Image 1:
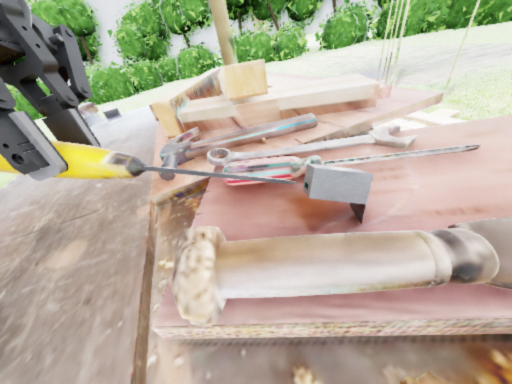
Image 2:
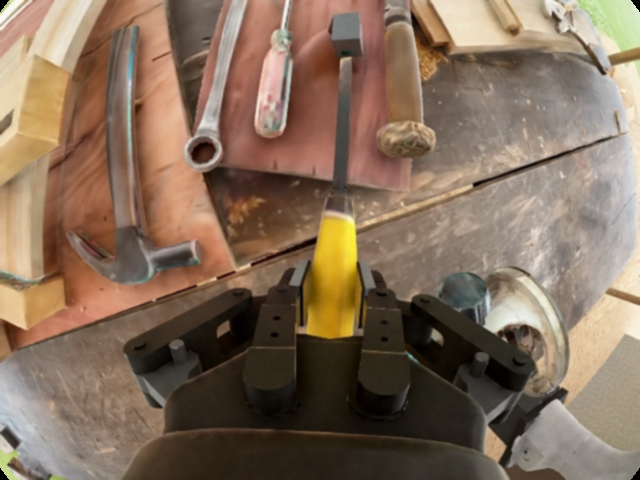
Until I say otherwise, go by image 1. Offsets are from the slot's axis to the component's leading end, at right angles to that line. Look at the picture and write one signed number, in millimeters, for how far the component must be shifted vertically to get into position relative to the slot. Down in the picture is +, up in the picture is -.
+1 mm
